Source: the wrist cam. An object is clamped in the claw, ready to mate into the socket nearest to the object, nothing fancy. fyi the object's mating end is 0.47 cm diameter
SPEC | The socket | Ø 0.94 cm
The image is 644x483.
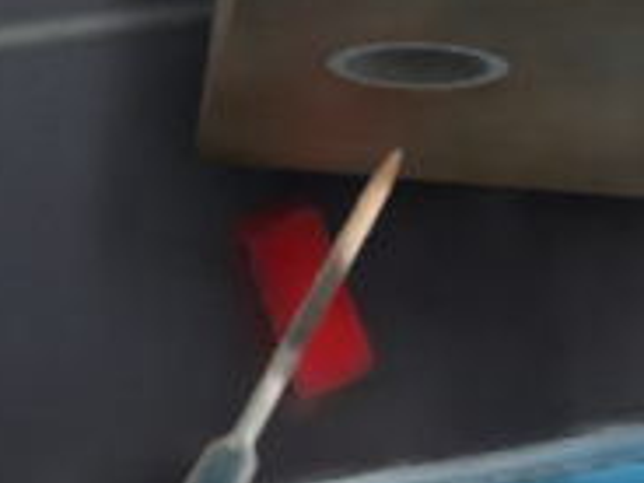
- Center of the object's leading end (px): [399, 149]

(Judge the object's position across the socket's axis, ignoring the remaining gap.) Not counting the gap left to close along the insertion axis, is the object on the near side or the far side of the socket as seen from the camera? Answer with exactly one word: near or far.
far
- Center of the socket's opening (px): [416, 66]

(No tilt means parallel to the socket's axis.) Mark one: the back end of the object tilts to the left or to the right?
left
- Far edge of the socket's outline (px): [413, 84]
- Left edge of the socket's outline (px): [342, 64]
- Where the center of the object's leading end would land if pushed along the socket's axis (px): [407, 94]
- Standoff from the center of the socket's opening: 4 mm
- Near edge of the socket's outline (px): [419, 47]
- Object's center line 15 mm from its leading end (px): [298, 336]
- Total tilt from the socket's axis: 19.8°
